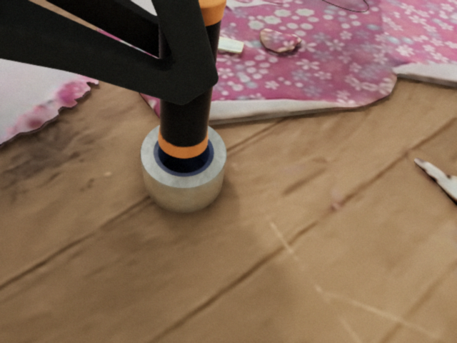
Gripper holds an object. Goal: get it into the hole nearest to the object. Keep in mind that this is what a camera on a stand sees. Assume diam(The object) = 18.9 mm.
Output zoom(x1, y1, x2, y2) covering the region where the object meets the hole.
zoom(130, 80, 240, 190)
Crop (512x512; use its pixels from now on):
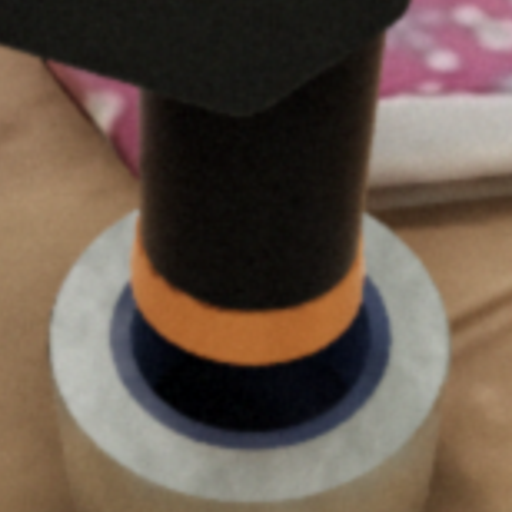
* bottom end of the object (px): x=247, y=283
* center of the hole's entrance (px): x=252, y=332
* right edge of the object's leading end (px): x=361, y=288
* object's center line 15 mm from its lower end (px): x=255, y=144
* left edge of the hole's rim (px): x=130, y=331
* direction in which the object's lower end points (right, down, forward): [-0.14, 0.64, 0.75]
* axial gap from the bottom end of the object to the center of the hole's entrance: 6.6 mm
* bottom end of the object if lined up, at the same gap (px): x=251, y=285
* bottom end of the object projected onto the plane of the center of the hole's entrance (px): x=247, y=330

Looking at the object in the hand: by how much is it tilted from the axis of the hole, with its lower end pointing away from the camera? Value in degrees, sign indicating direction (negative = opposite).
-7

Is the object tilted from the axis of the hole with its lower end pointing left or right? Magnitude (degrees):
left, 3°
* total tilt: 7°
